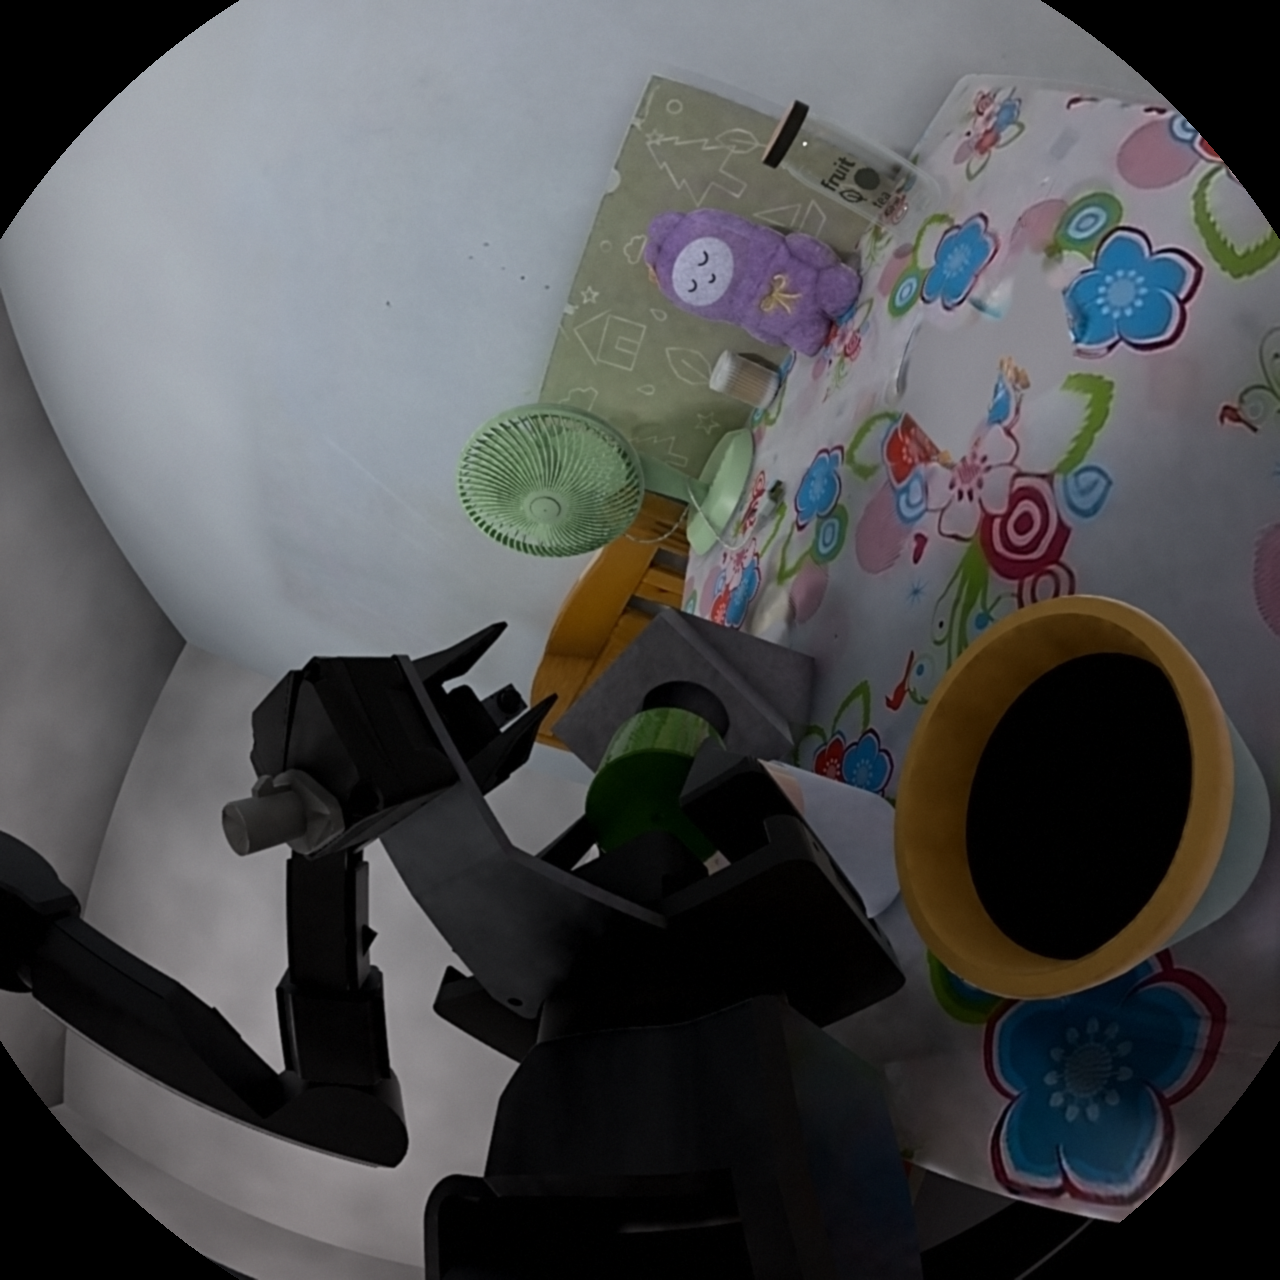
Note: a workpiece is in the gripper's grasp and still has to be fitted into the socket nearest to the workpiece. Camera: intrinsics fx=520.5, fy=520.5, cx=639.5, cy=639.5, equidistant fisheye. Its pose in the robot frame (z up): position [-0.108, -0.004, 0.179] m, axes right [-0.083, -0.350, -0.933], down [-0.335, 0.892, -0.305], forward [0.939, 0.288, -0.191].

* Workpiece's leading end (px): [666, 765]
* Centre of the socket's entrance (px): [681, 728]
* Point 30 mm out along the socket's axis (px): [674, 746]
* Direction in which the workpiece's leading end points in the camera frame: [0.12, -0.17, 0.98]
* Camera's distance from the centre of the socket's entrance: 28.2 cm
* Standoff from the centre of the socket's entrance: 61.2 mm
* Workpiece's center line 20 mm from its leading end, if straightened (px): [659, 783]
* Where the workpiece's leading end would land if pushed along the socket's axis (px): [682, 724]

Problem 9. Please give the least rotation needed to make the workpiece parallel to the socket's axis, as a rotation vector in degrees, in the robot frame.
[0, 4, 1]

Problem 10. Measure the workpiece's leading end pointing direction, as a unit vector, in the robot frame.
[0.96, 0.09, -0.25]

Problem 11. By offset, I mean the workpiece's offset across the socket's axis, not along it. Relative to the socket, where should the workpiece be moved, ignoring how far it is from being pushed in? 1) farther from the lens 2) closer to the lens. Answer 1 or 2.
1

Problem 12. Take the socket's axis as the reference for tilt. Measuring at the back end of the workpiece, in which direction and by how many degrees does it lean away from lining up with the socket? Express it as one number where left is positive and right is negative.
-4°

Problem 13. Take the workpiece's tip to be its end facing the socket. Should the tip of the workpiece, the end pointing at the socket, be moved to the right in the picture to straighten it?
Yes

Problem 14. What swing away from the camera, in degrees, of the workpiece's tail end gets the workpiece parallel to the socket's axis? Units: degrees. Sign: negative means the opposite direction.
-1

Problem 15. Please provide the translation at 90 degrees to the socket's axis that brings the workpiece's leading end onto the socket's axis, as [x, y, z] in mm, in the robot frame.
[-0.3, 2.3, -0.1]
